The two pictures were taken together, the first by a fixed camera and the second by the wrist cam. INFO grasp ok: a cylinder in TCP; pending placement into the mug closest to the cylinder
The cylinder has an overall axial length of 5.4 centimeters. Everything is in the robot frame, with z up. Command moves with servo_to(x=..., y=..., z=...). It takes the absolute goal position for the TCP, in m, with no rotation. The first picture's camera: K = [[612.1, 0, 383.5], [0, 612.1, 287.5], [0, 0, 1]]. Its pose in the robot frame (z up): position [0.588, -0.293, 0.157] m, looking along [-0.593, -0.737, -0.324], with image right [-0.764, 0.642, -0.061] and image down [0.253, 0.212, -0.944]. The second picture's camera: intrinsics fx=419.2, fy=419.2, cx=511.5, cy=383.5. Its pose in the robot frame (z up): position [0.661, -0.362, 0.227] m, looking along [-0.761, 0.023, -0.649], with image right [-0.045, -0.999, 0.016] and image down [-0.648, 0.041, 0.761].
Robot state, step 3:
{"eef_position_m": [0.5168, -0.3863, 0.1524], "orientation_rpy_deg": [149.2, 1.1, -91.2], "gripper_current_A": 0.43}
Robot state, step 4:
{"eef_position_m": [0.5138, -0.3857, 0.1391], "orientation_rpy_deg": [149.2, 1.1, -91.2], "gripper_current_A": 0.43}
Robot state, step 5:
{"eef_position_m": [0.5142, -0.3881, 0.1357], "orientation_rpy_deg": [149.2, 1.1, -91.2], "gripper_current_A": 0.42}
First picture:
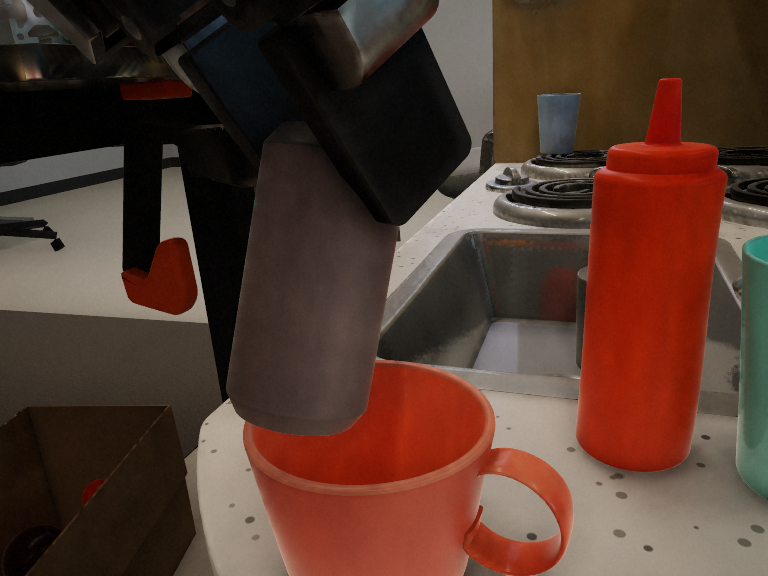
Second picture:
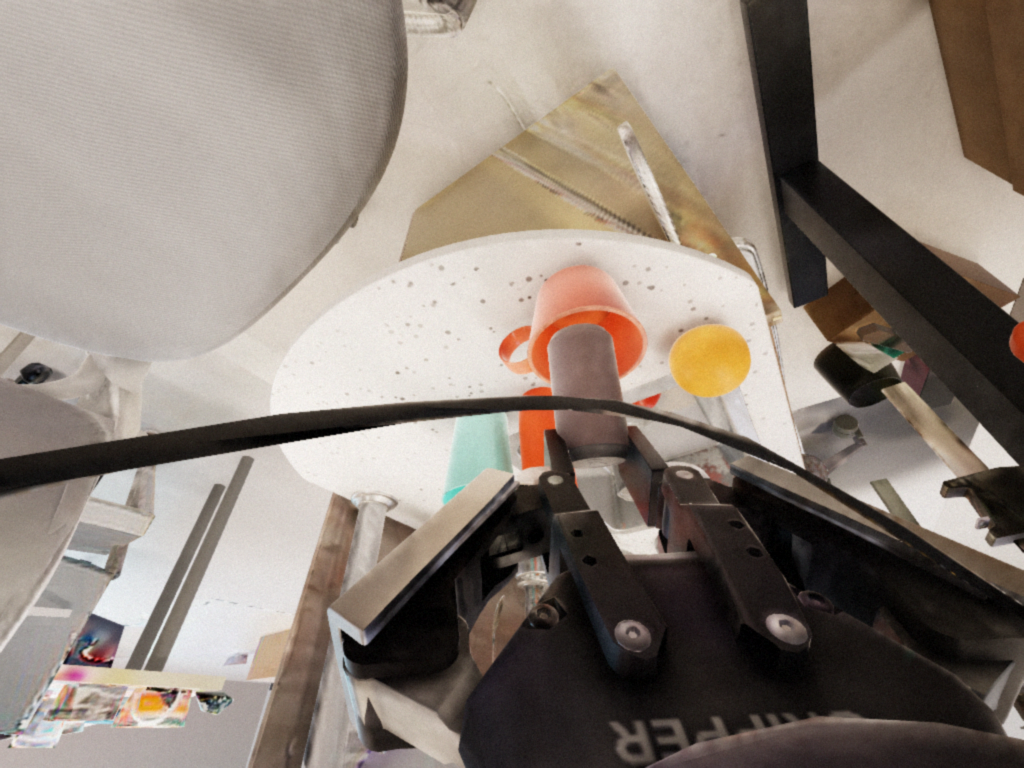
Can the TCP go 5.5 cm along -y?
servo_to(x=0.5142, y=-0.4431, z=0.1357)
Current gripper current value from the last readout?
0.42 A
